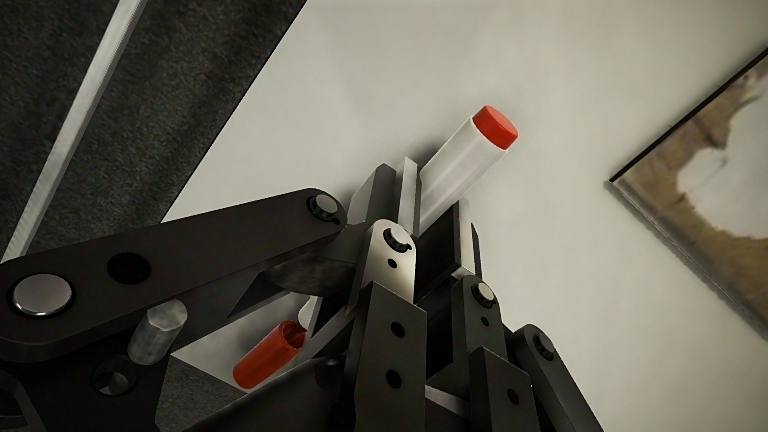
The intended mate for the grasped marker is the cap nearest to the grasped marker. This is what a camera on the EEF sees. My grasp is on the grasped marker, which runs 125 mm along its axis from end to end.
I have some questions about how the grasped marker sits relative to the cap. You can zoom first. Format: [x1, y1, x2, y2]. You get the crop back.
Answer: [250, 280, 350, 380]
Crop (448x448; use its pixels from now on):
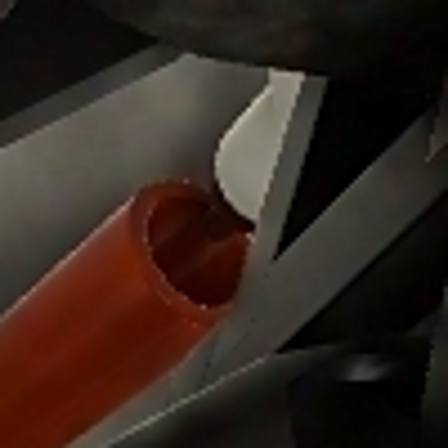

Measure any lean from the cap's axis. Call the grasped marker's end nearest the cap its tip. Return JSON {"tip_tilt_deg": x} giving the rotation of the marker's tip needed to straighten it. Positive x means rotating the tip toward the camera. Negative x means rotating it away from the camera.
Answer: {"tip_tilt_deg": 12}

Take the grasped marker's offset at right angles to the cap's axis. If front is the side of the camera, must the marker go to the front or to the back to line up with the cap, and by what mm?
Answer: To the back, 1.6 mm.

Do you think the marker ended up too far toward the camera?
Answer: Yes

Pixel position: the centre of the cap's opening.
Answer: (198, 249)

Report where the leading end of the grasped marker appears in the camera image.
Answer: (206, 239)

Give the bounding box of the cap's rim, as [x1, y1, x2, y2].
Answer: [149, 196, 245, 305]

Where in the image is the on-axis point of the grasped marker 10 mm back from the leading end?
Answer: (255, 188)

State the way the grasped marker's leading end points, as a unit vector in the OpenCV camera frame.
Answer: [-0.58, 0.63, 0.52]

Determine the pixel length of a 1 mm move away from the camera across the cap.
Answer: 6.7

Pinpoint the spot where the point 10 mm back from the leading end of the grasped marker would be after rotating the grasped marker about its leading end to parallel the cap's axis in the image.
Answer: (273, 185)

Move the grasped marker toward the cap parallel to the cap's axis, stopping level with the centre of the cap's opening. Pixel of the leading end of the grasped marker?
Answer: (188, 253)
